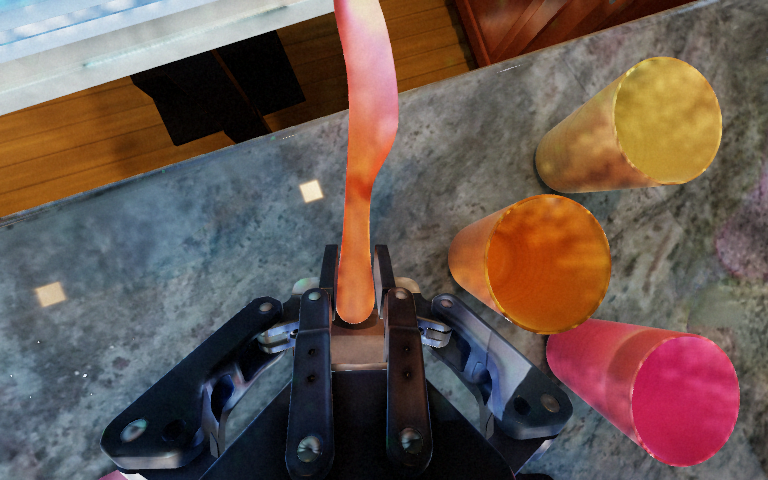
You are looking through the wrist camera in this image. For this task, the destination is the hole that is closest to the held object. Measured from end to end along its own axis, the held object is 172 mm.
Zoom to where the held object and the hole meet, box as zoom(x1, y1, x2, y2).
zoom(250, 180, 430, 360)
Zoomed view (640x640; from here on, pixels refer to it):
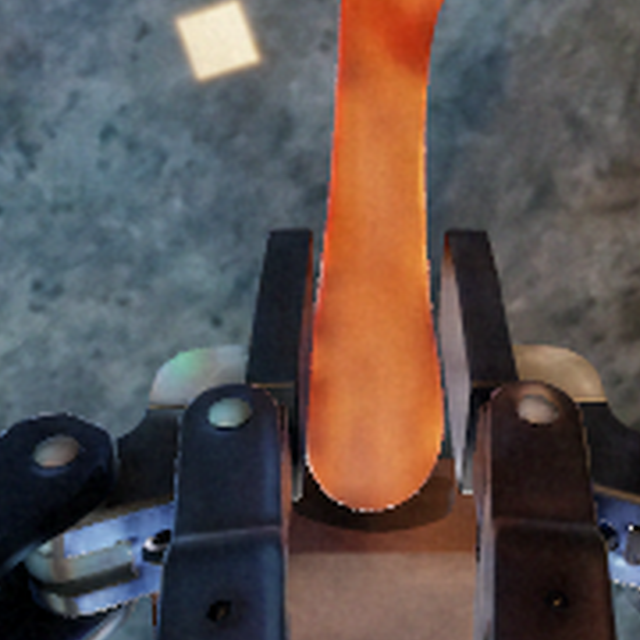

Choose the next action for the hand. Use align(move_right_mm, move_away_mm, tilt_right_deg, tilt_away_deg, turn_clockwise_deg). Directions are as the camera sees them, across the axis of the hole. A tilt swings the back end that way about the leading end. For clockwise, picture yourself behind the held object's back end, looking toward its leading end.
align(0.8, 0.0, 1, -3, 0)

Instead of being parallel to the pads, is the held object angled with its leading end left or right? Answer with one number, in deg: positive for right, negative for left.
-1.2

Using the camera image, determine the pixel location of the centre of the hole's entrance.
[372, 503]

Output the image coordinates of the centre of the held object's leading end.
[368, 498]

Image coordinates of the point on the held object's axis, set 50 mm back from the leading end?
[381, 260]

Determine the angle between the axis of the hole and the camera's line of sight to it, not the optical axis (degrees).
43.3 degrees

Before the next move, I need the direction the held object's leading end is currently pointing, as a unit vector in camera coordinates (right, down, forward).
[-0.09, 0.88, 0.46]

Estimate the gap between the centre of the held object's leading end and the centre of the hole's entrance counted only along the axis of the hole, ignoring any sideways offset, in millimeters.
1.0 mm

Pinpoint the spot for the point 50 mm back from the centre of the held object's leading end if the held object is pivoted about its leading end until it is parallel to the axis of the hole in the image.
[385, 269]

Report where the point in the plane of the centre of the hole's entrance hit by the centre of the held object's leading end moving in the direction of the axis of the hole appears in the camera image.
[368, 502]

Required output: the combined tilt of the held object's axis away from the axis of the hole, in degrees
3.1 degrees
